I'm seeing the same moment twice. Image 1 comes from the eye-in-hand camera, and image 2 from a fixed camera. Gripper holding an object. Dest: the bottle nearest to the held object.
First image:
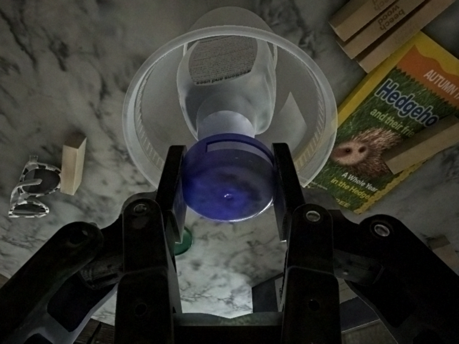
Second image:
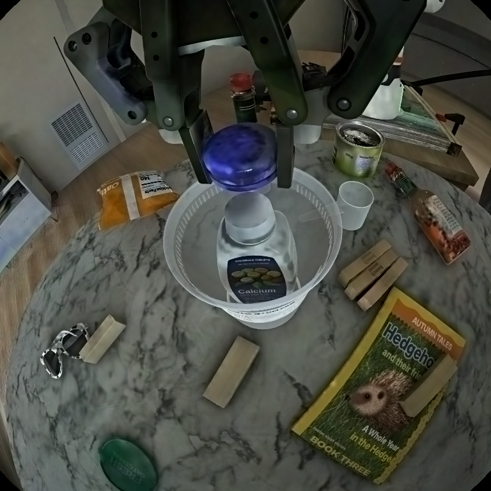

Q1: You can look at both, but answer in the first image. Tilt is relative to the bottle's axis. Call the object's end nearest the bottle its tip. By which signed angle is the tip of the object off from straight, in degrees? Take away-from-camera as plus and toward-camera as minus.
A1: -5.7°

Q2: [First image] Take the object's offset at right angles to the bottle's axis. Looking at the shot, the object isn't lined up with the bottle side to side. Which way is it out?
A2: Right

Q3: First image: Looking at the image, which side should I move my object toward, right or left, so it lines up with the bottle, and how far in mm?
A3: Left, 2 mm

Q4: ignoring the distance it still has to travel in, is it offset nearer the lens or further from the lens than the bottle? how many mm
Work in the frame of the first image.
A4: nearer the lens, 4 mm

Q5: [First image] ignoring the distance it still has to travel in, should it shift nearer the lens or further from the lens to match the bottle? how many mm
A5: further from the lens, 4 mm

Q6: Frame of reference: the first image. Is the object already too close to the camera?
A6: Yes
